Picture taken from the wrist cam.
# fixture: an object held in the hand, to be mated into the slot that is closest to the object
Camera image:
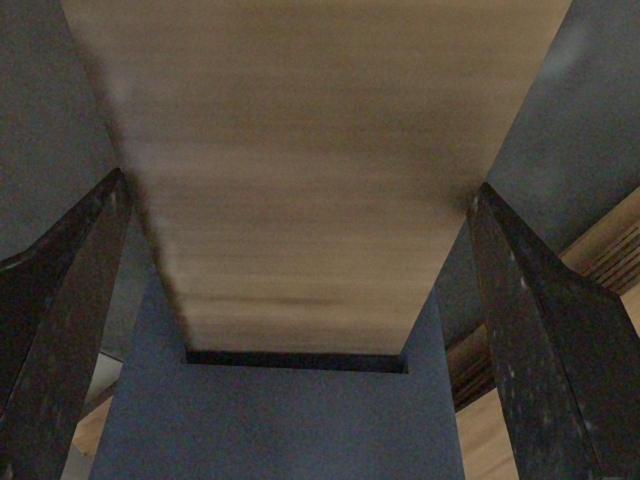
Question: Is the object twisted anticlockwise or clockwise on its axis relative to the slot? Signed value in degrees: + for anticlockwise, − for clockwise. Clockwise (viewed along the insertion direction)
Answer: 2
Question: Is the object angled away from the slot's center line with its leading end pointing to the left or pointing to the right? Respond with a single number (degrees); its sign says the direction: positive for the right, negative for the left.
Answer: -1
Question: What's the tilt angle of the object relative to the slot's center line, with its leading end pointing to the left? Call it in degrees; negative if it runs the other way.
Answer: 1
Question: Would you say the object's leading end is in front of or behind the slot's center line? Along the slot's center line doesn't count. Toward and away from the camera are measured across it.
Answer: behind
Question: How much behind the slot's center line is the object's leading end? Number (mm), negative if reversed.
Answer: 2.2
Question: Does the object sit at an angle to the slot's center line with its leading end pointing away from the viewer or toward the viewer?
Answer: away
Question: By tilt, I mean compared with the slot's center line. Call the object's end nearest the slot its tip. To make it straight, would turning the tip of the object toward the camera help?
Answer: Yes
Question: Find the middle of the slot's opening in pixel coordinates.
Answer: [295, 358]
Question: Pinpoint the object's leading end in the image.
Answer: [292, 349]
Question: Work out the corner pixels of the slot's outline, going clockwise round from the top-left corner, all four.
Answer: [184, 344], [406, 354], [408, 374], [179, 363]
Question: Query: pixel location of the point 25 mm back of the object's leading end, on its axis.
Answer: [295, 315]
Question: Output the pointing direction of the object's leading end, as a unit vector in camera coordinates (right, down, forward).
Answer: [-0.07, 0.52, 0.85]
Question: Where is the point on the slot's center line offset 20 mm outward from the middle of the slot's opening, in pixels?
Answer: [297, 315]
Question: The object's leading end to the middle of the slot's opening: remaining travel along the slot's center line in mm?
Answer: 1.3 mm
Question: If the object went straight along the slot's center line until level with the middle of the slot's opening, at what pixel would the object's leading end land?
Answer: [292, 352]
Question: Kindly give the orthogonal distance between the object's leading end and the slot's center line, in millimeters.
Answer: 2.3
